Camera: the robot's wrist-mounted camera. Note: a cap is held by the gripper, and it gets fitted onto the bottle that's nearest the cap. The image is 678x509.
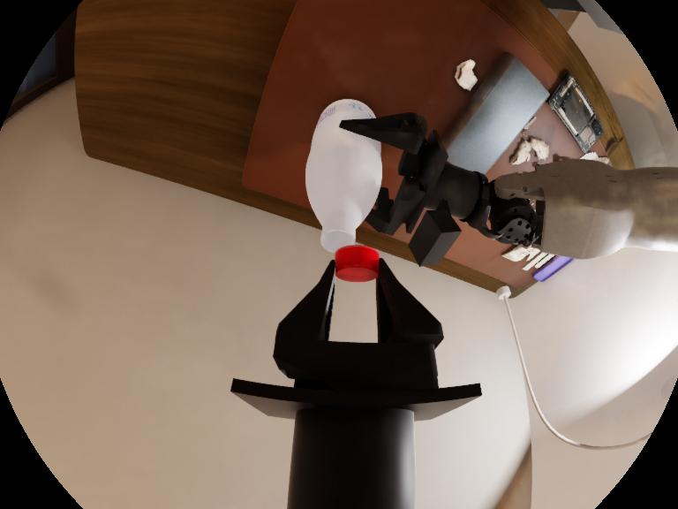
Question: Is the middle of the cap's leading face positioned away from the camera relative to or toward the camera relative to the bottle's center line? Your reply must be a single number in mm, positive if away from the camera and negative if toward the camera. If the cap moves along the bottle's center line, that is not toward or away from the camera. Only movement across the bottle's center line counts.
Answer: 4

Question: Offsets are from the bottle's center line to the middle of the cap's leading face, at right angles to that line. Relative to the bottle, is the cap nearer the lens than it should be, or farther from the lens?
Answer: Farther
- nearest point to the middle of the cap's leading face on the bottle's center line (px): (337, 249)

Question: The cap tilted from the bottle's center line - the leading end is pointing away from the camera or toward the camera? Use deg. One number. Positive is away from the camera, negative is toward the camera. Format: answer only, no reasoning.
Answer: -15
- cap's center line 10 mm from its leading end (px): (356, 268)
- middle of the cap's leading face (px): (357, 254)
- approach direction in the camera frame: [0.06, -0.77, 0.64]
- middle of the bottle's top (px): (337, 242)
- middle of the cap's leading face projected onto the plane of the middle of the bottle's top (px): (357, 247)

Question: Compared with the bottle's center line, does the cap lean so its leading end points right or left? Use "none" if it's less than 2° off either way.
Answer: none

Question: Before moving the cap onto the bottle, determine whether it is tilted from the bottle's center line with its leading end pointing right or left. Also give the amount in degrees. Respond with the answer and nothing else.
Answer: 0°
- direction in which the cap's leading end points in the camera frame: [0.05, -0.91, 0.42]
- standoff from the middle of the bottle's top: 7 mm
